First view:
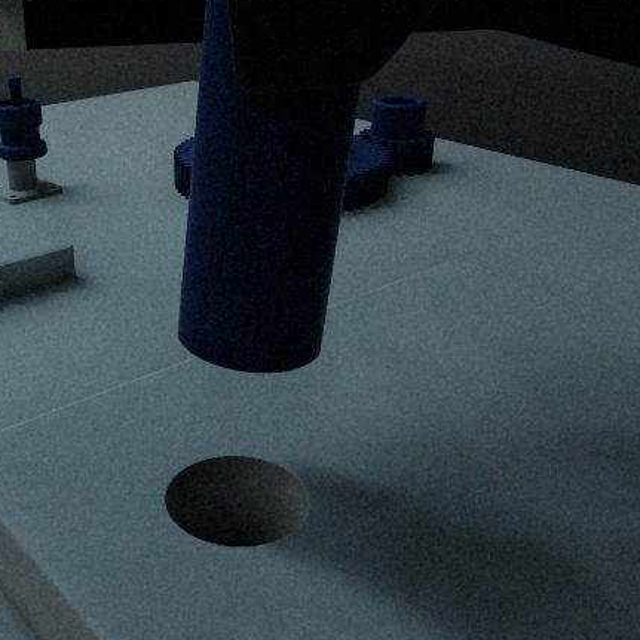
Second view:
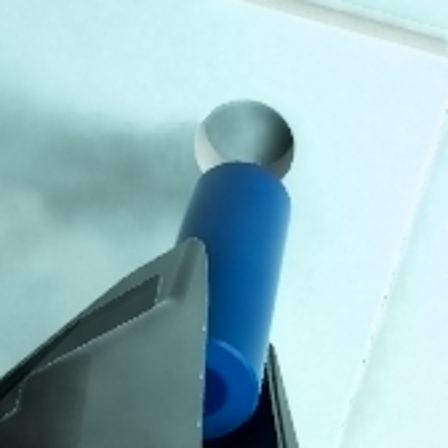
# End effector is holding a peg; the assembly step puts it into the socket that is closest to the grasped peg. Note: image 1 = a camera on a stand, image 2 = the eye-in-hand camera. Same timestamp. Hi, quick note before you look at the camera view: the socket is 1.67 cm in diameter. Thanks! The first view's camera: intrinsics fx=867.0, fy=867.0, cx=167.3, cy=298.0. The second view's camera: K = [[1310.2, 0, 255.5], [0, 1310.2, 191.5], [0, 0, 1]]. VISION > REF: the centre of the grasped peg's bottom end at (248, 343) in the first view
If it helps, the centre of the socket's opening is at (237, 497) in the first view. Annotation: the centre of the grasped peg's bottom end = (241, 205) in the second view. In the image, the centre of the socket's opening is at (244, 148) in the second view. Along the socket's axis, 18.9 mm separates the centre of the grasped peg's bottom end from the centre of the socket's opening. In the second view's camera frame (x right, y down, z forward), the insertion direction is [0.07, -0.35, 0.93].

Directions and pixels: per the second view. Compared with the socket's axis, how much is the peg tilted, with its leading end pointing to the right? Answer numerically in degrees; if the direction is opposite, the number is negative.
0
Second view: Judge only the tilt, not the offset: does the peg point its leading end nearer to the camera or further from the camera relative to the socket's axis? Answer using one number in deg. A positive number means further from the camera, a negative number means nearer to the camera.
-7
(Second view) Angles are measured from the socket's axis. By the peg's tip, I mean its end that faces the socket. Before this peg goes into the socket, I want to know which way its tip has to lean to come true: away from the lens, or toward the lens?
Away from the lens
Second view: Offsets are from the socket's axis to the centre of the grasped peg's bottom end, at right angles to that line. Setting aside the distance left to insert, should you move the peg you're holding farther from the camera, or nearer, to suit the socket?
Nearer
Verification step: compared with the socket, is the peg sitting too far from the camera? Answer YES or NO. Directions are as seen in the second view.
YES
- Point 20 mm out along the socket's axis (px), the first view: (238, 348)
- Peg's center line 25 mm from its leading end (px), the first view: (274, 120)
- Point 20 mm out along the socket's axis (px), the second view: (233, 188)
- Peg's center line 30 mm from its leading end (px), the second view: (214, 306)
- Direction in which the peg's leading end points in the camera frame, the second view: [0.11, -0.45, 0.89]
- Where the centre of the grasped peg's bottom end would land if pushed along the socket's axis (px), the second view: (250, 166)
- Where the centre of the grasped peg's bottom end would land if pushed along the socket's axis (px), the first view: (245, 480)
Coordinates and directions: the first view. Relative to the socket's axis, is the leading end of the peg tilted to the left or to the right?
Left
